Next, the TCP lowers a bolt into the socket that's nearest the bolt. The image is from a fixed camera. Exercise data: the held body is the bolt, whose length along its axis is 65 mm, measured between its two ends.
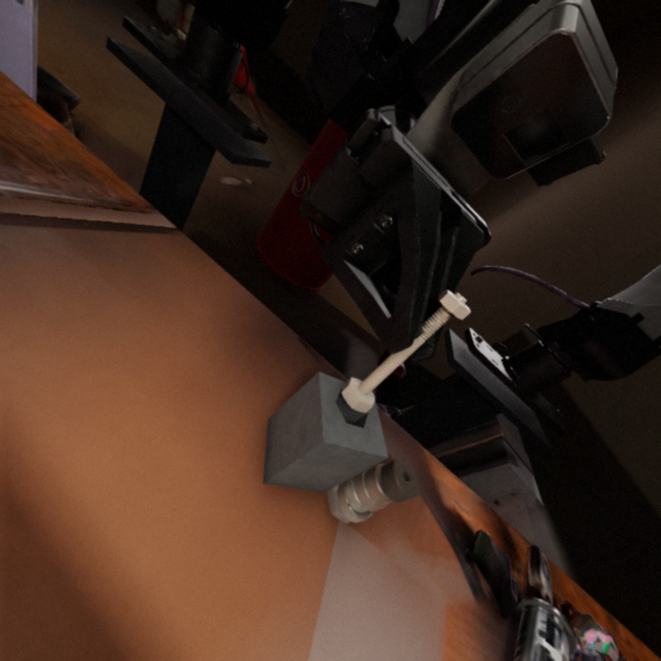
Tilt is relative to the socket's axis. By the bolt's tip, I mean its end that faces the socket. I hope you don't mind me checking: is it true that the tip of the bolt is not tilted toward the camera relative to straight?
No
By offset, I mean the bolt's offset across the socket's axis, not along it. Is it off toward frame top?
Yes
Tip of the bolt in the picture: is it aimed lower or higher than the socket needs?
lower
